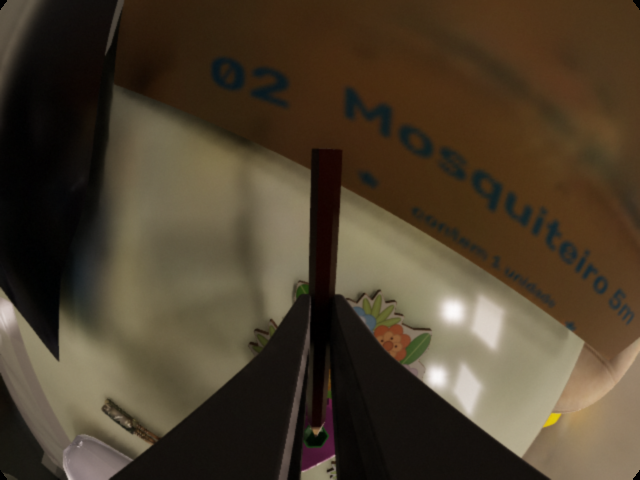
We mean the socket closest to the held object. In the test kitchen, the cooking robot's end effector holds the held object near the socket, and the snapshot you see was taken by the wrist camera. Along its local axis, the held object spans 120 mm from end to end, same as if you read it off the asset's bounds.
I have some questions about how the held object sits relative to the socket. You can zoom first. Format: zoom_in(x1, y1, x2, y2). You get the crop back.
zoom_in(280, 380, 380, 480)
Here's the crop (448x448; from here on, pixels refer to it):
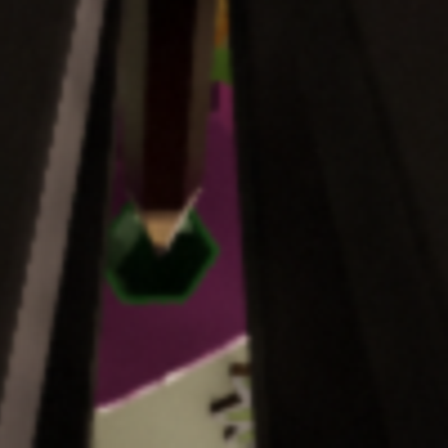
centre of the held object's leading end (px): (159, 255)
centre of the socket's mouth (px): (155, 252)
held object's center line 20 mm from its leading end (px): (164, 154)
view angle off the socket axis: 6.8°
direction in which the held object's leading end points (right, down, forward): [-0.03, 0.95, 0.32]
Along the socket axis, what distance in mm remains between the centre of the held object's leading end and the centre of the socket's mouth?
Can't tell exactly when looking along the axis: about 0 to 11 mm. A look from the side would help.
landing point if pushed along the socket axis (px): (160, 255)
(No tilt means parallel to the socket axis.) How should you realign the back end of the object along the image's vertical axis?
Tilt it down
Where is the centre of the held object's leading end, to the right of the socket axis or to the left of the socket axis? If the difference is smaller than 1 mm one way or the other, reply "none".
none
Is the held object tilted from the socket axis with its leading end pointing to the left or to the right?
left
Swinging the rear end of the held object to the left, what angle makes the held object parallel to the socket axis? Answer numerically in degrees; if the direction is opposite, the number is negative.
+4.1
